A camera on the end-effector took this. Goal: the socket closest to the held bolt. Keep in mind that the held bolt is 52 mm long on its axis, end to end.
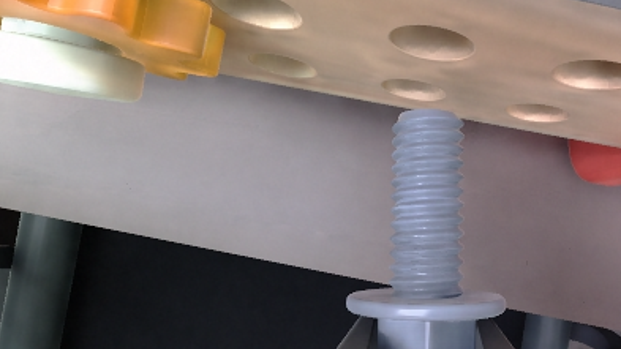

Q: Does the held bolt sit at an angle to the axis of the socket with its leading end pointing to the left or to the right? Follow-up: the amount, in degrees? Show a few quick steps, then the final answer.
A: Leading end at (430, 116)
30 mm back along its center line: (428, 253)
If it were straight, that would be at (409, 251)
The difference has a component of 19.8 px to the right
At about 4.71 px/mm, that's 19.8 / 4.71 = 4.2 mm
Its back end leans asin(4.2 / 30) = 8° that way, so its leading end points to the left
Final answer: left, 8°
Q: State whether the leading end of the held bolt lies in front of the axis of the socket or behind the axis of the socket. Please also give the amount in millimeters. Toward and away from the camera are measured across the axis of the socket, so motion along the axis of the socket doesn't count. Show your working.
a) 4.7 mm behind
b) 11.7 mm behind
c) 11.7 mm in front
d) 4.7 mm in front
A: Leading end at (430, 116), socket at (431, 43)
Gap along the axis ≈ 11.9 mm
Pushed straight in, it lands at (438, 65)
Its miss has a component of 20.2 px away from the viewer
Scale that way ≈ 1.72 px/mm
Offset = 20.2 / 1.72 = 11.7 mm
Final answer: b
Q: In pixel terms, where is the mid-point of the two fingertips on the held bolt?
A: (425, 334)
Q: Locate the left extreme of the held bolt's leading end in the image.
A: (397, 115)
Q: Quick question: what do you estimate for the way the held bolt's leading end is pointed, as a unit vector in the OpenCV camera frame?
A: [0.01, -0.99, 0.16]
